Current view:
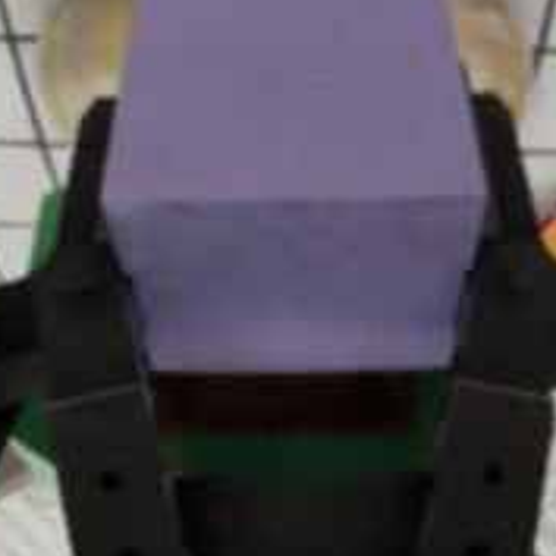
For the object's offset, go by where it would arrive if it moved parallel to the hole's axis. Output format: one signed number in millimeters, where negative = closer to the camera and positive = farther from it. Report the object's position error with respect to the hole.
1.8
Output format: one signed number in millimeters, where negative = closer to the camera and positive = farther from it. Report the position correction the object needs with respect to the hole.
-1.8
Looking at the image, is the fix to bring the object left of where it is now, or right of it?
The fix is to bring it left.
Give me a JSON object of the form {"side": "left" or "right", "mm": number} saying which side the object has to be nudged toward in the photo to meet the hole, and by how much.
{"side": "left", "mm": 8.0}
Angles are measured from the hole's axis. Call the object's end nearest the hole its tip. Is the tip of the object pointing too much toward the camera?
Yes
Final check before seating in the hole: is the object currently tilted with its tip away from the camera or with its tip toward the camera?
It is tilted with its tip 2° toward the camera.
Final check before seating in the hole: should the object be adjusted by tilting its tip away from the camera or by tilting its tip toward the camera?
It should be adjusted by tilting its tip 2° away from the camera.
